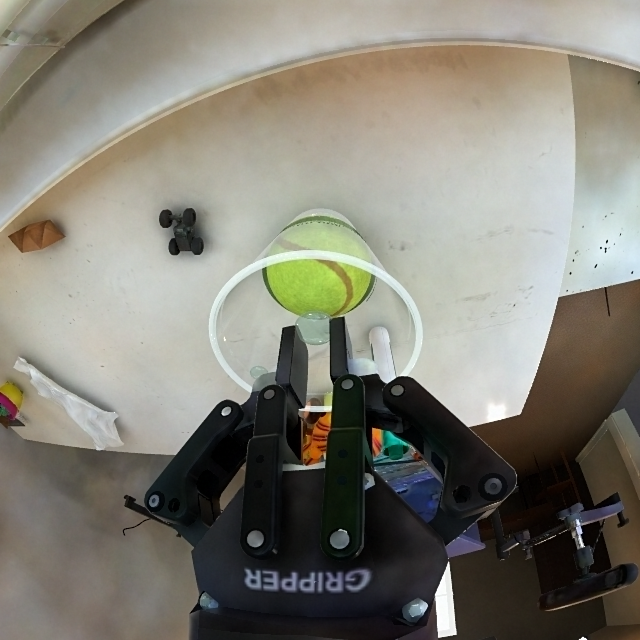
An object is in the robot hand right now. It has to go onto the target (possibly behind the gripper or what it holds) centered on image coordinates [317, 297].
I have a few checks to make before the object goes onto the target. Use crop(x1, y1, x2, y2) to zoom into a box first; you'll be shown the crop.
crop(270, 270, 370, 370)
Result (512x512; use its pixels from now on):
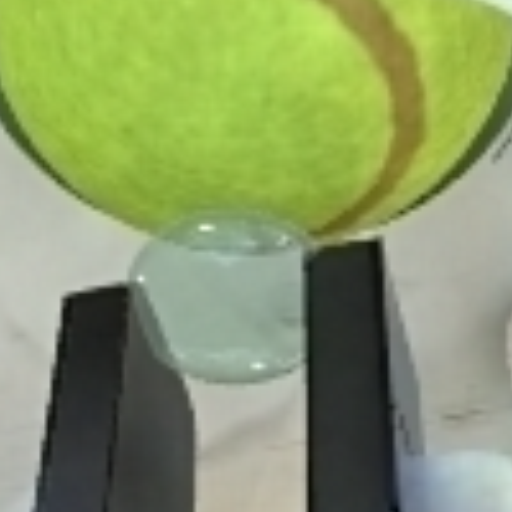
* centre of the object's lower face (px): [233, 278]
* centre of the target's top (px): [242, 141]
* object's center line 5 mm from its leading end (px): [232, 313]
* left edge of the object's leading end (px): [131, 273]
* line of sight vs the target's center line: 35°

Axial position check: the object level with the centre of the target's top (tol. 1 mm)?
no
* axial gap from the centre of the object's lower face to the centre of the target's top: 17.8 mm
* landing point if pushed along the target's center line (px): [239, 171]

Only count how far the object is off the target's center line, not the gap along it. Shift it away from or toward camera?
Toward
